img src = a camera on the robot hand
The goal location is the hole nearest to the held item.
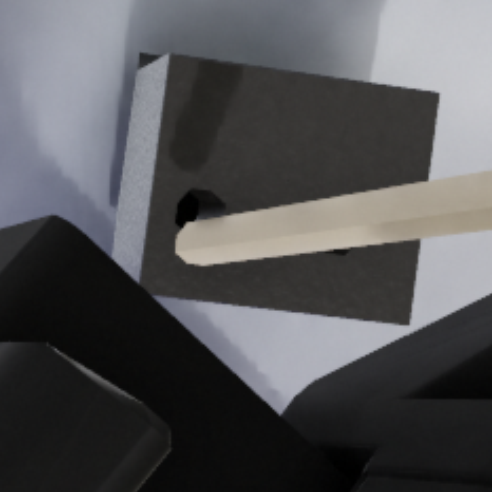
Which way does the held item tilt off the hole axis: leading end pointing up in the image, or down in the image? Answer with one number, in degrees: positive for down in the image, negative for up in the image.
+4.5
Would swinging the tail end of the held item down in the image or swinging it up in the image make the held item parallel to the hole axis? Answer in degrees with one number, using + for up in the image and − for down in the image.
-4.5
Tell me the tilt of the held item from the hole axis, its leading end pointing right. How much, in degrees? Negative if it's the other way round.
-13.4
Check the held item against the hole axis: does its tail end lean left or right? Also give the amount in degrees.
13.4° right
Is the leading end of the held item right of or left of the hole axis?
Left
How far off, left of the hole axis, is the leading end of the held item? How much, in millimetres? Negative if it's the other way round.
+3.2
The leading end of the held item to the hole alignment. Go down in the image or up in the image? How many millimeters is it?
3.9 mm up
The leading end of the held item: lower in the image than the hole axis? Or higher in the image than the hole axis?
Lower
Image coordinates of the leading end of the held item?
(193, 244)
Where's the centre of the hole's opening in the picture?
(200, 213)
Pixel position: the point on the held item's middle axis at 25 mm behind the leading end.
(257, 234)
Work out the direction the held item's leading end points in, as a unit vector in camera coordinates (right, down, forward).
[-0.47, 0.07, 0.88]
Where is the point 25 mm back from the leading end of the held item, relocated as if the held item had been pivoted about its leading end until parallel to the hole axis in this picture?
(213, 250)
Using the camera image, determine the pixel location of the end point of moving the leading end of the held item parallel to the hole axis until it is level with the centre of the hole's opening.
(179, 239)
